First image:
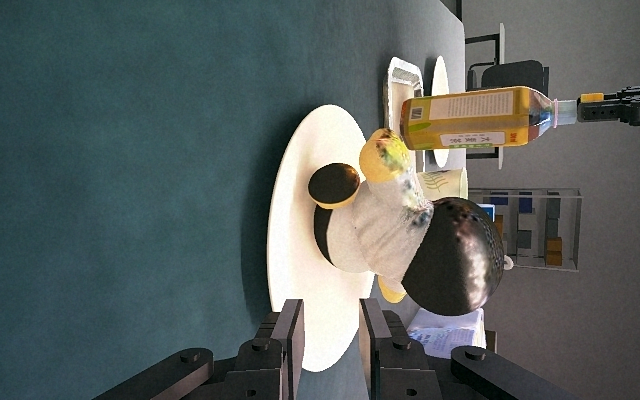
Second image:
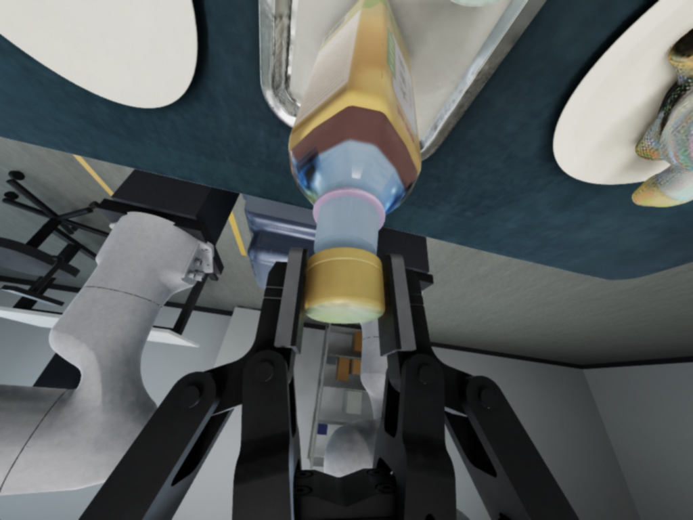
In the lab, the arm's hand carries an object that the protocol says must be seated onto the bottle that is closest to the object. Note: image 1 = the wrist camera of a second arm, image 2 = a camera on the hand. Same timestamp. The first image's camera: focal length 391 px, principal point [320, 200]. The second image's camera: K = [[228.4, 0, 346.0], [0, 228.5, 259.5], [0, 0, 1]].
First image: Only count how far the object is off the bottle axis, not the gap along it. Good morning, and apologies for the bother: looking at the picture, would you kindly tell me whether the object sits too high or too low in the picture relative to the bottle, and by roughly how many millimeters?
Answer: Too high, by 3.2 mm
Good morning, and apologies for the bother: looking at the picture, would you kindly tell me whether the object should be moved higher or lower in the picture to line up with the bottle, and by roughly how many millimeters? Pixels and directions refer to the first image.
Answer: Lower, by 3.2 mm
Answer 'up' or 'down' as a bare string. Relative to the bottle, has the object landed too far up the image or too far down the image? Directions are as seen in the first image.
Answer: up
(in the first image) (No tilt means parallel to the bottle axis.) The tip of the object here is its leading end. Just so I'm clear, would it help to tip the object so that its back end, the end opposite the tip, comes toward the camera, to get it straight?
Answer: No
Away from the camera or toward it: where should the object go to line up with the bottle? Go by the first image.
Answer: Away from it
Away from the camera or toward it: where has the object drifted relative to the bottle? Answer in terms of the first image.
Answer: Toward it
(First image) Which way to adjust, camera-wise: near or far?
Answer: Far.
